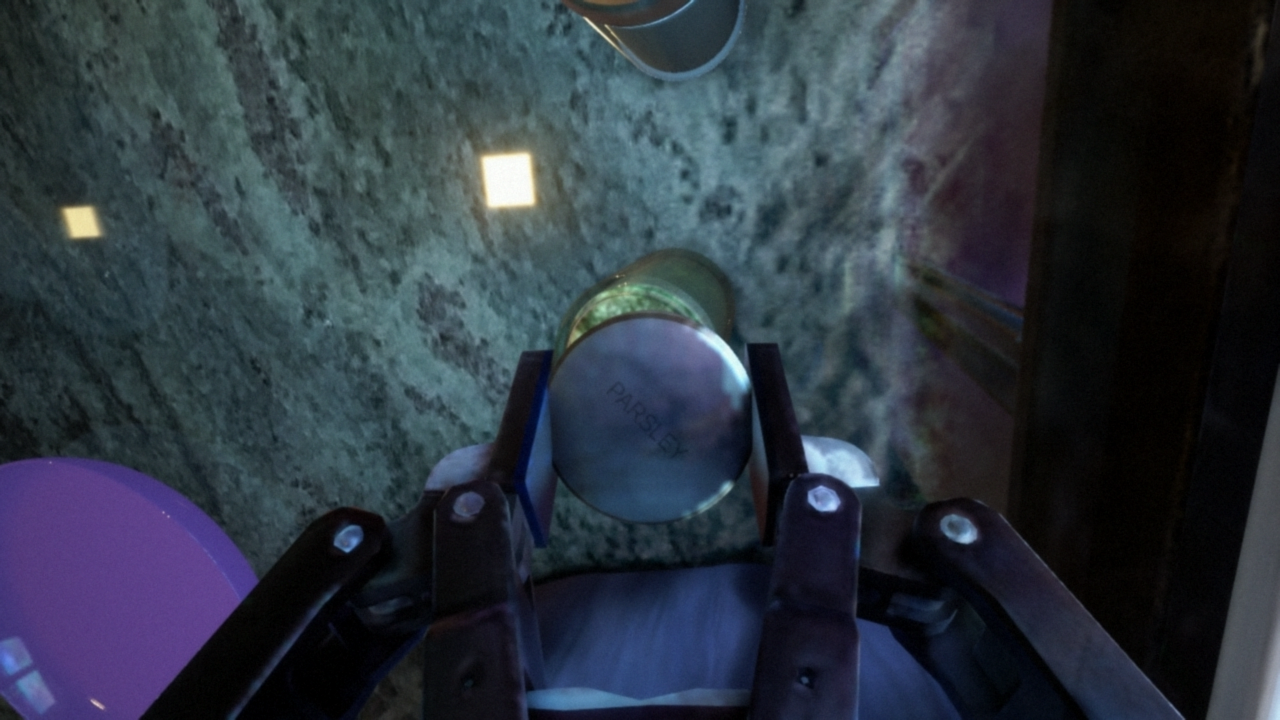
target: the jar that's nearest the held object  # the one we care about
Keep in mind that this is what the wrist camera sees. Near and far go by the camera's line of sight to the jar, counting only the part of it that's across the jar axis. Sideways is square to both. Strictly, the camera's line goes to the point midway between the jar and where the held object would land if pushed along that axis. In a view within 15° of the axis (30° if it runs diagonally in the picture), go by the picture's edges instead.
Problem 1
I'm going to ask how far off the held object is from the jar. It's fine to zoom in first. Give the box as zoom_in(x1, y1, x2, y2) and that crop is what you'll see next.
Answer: zoom_in(410, 210, 810, 610)
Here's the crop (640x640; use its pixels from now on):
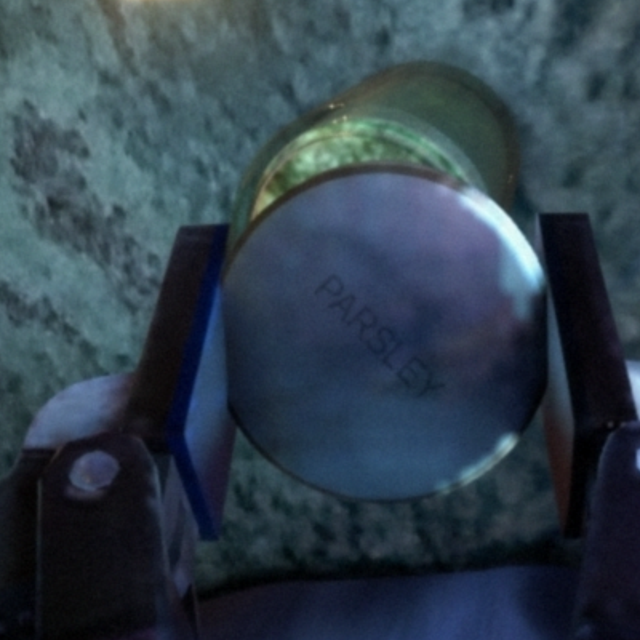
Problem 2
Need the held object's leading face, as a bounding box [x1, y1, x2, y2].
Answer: [226, 160, 543, 473]
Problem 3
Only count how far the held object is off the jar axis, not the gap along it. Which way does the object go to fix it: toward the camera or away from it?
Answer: Toward the camera, 1.3 mm.
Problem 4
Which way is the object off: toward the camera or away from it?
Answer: Away from the camera, 1.3 mm.
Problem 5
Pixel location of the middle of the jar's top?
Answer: (353, 252)
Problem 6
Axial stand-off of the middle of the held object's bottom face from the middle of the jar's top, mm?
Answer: 13.1 mm
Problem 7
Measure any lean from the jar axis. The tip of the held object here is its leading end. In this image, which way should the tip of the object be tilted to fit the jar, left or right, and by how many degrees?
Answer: Right, 2 degrees
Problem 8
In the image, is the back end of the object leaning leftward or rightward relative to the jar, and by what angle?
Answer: Rightward, 2°
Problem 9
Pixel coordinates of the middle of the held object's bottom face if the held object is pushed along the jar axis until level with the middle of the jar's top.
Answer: (398, 289)
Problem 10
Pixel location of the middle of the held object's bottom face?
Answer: (384, 319)
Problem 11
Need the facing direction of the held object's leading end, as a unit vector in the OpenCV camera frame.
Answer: [0.05, -0.11, 0.99]
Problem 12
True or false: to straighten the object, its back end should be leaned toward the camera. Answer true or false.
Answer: false
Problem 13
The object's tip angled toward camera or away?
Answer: away
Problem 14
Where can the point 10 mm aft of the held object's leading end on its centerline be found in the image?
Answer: (381, 334)
